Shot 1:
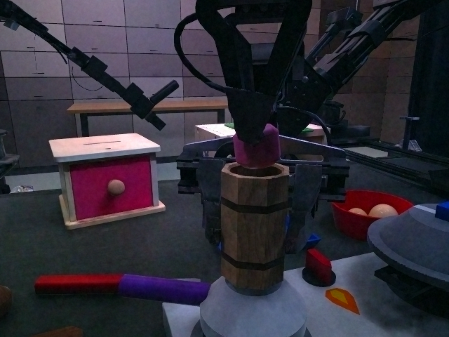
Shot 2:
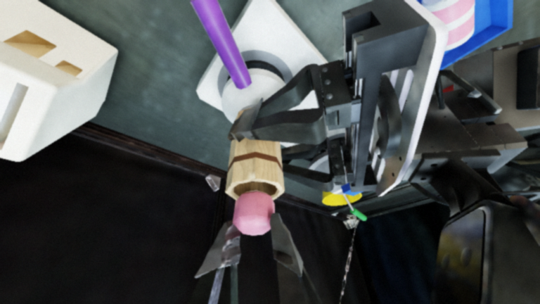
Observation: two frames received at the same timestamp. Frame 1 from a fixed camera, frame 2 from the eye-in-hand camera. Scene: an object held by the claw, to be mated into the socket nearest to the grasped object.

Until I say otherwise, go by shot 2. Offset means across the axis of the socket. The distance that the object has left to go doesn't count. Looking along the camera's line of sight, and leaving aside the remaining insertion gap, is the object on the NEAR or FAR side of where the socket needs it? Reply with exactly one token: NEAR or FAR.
FAR
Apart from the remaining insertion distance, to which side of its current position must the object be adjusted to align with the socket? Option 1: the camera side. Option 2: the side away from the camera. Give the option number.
1
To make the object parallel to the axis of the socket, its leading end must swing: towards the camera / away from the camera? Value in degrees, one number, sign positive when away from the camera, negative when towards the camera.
-6.8
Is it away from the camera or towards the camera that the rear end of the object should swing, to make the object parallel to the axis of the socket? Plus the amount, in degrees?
6.8 degrees away
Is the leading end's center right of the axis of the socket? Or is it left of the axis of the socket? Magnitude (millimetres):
0.1 mm right
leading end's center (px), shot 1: [259, 165]
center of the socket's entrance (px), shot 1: [256, 168]
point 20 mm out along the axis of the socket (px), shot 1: [256, 138]
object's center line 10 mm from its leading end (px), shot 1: [257, 149]
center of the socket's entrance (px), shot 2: [255, 192]
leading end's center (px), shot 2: [255, 196]
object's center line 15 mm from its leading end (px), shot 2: [254, 215]
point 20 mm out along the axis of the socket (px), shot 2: [255, 219]
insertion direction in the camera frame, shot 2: [-0.04, -0.80, 0.60]
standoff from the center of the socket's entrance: 2.7 mm
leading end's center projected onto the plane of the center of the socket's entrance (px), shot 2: [255, 193]
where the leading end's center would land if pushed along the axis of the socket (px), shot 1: [259, 169]
